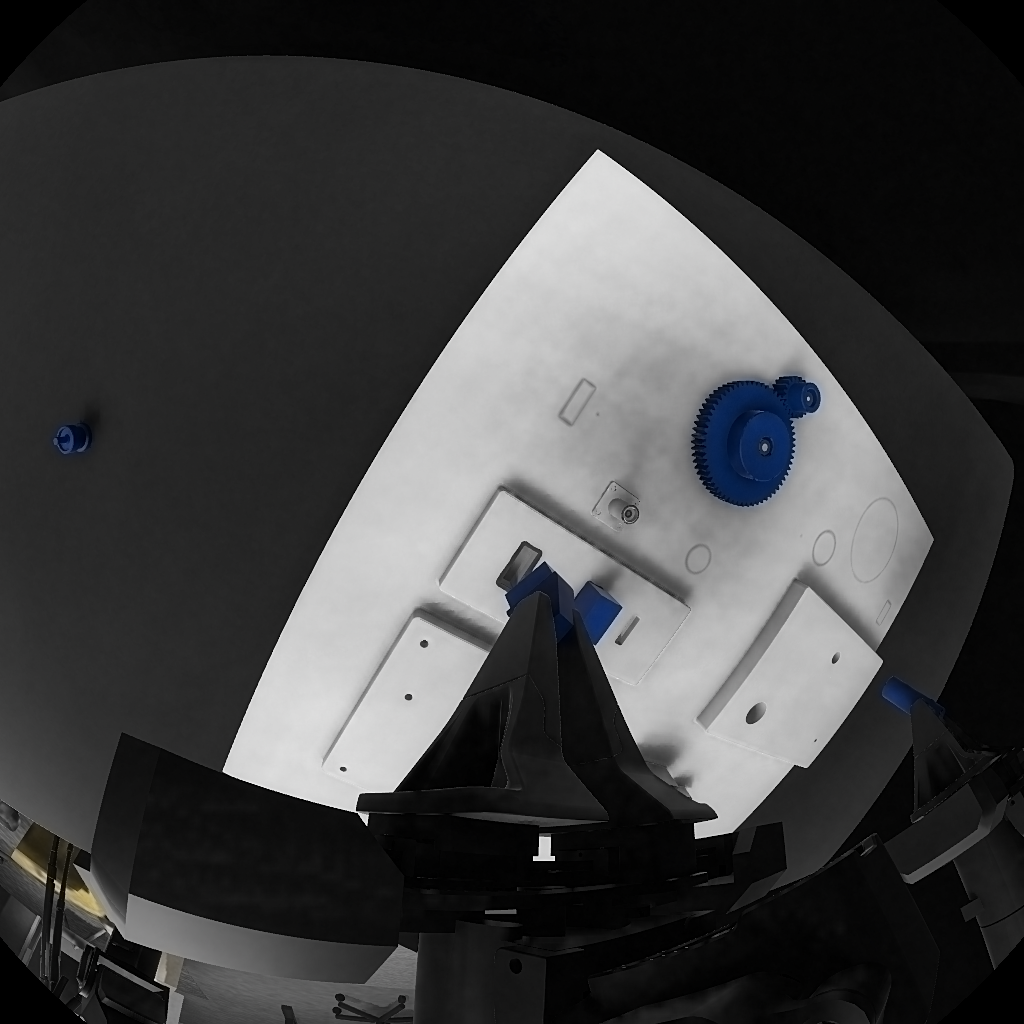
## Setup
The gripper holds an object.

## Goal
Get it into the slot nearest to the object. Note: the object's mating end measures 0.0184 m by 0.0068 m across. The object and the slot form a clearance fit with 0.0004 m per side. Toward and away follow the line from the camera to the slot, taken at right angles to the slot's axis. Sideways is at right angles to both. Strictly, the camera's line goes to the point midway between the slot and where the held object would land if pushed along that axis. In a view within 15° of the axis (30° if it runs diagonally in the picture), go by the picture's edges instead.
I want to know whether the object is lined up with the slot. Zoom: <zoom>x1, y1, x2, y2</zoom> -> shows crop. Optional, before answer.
<zoom>420, 500, 640, 720</zoom>
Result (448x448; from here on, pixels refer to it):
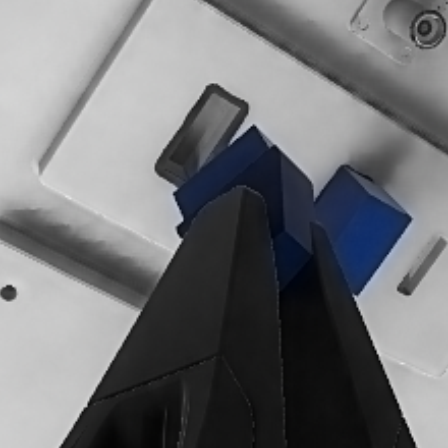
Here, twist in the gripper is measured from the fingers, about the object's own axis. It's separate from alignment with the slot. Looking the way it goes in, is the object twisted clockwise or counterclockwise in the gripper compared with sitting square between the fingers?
It's twisted clockwise in the gripper.
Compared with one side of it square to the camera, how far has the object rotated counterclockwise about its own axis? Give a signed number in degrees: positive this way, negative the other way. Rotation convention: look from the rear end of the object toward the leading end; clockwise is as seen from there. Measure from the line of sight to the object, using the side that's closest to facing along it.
15
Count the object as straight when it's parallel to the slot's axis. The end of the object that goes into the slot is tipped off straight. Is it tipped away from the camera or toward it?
toward
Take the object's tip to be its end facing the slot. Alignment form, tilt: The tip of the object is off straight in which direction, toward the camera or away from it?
The tip is off straight by 13° toward the camera.
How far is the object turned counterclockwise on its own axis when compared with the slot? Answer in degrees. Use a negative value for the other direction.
-15
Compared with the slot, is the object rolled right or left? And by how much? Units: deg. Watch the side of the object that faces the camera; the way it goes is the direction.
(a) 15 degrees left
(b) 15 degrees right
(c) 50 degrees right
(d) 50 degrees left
b
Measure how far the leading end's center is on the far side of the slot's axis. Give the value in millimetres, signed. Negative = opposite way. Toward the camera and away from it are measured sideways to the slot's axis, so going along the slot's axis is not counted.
-7.7
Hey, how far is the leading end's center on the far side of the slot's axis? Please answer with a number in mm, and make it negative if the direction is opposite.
-7.7
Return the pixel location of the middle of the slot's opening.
x=201, y=138
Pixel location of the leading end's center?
x=224, y=170
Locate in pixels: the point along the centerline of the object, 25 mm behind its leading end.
x=273, y=259
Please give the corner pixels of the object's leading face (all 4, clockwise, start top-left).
x=171, y=193, x=254, y=123, x=276, y=146, x=195, y=214
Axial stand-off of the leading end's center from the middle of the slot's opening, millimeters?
35.1 mm
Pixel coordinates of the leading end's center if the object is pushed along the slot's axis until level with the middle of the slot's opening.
x=186, y=107
